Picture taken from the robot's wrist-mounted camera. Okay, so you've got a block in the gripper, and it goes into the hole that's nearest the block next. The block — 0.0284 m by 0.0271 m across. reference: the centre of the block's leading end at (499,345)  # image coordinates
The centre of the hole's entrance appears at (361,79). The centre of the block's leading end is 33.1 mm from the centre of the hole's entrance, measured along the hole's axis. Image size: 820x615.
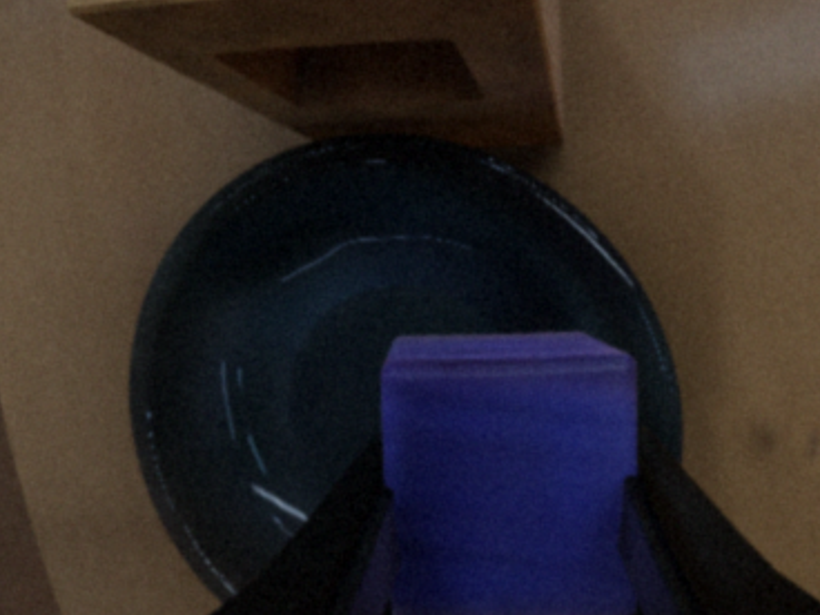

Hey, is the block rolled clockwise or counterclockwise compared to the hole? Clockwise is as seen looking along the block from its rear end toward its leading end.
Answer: Clockwise
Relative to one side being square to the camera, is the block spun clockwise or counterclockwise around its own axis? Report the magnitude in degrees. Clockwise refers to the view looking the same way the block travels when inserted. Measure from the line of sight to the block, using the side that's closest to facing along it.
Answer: 5 deg clockwise
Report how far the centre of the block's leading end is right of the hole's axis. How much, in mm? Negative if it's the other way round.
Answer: 16.6
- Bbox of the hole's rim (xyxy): [208, 37, 487, 108]
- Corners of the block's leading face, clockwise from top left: (392,334), (585,329), (640,354), (379,362)
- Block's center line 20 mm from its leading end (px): (503,501)
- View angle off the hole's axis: 76 deg
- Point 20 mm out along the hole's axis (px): (360,238)
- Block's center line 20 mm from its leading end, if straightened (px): (503,502)
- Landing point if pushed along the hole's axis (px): (493,76)
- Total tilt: 1 deg
